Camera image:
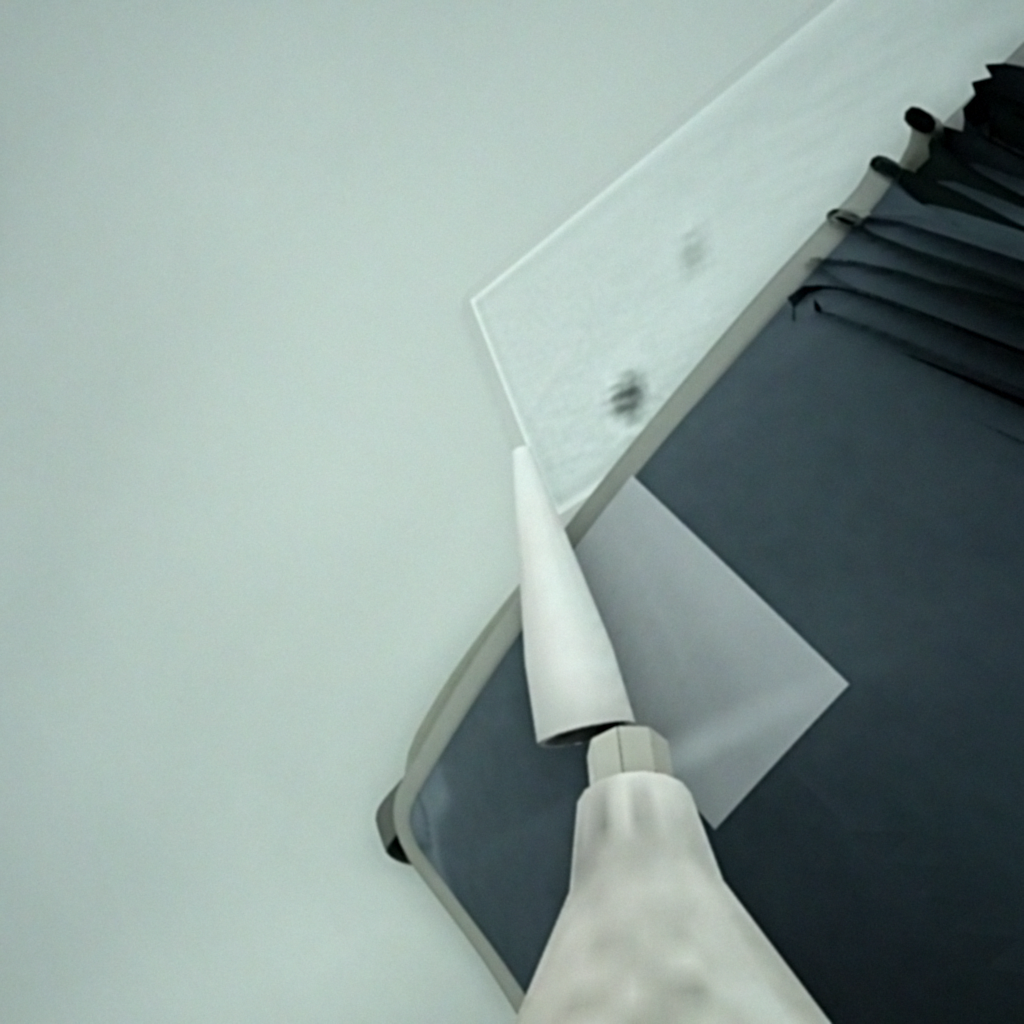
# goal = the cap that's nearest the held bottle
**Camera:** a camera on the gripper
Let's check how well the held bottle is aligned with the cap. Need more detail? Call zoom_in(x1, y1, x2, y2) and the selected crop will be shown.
zoom_in(410, 604, 830, 1024)
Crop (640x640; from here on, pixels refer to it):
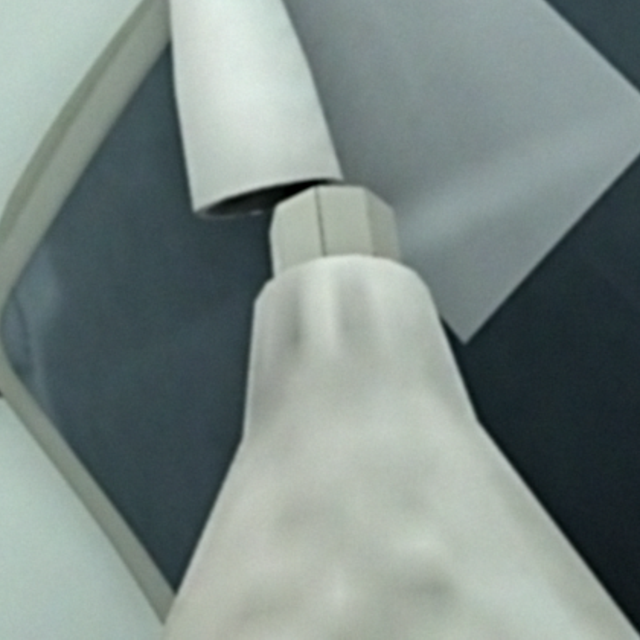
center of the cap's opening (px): (268, 199)
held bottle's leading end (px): (330, 221)
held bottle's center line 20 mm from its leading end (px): (357, 423)
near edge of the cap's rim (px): (264, 188)
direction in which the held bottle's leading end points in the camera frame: [-0.02, -0.65, 0.76]
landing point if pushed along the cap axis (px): (319, 174)
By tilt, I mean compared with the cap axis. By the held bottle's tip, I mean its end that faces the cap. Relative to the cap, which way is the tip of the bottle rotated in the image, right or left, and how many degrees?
Right, 5.7 degrees
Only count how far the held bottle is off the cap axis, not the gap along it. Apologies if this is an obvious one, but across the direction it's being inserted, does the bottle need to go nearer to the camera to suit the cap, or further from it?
further
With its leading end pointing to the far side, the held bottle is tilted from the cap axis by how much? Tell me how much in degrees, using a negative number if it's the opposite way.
26.4
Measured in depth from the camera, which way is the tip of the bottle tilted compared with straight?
Away from the camera
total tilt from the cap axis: 27.0°
